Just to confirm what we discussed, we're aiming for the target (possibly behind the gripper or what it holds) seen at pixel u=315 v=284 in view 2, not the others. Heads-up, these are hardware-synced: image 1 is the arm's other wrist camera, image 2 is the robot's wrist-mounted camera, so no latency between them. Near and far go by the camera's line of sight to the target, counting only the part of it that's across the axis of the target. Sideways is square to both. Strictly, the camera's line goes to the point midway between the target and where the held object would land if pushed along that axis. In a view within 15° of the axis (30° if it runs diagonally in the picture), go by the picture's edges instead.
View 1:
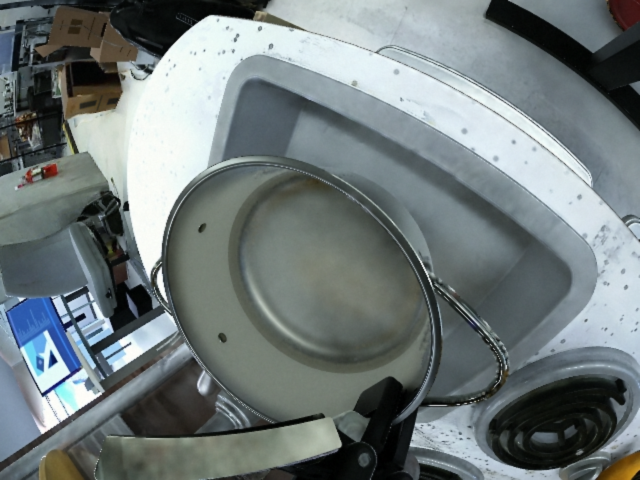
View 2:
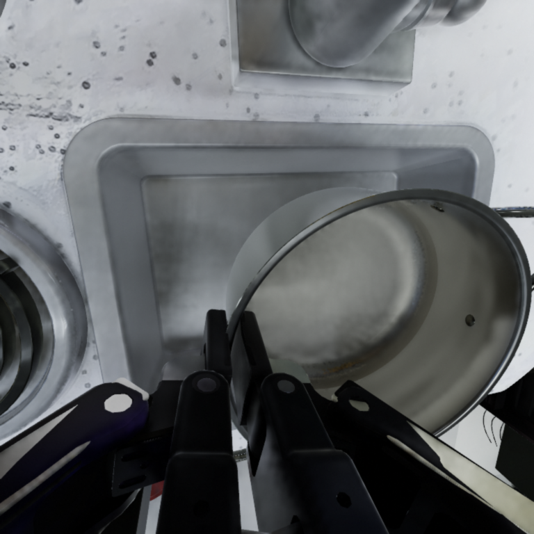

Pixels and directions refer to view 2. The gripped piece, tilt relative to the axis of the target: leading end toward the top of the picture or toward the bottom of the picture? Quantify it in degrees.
up, 8°

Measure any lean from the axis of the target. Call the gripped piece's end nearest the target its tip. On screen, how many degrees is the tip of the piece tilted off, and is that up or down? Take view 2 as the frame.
8°, up

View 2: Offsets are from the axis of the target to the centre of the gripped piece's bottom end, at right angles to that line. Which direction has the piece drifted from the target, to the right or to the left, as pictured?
It has drifted to the right.

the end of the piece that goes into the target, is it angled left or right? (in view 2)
right

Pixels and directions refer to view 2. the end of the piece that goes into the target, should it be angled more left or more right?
left
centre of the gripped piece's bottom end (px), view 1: (326, 273)
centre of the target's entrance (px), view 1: (339, 266)
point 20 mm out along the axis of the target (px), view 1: (322, 281)
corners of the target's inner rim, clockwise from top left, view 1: (243, 71), (582, 278), (411, 417), (204, 253)
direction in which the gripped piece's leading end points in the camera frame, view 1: [0.41, -0.26, 0.87]
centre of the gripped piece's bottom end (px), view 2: (326, 289)
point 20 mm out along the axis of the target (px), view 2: (329, 294)
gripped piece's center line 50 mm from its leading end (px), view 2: (370, 340)
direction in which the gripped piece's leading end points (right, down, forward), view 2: [-0.19, -0.37, 0.91]
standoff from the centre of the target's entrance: 12.3 mm
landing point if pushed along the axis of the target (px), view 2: (318, 283)
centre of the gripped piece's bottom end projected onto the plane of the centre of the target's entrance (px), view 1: (336, 264)

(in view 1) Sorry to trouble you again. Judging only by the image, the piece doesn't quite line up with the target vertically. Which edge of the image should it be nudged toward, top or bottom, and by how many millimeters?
Bottom, 1.7 mm
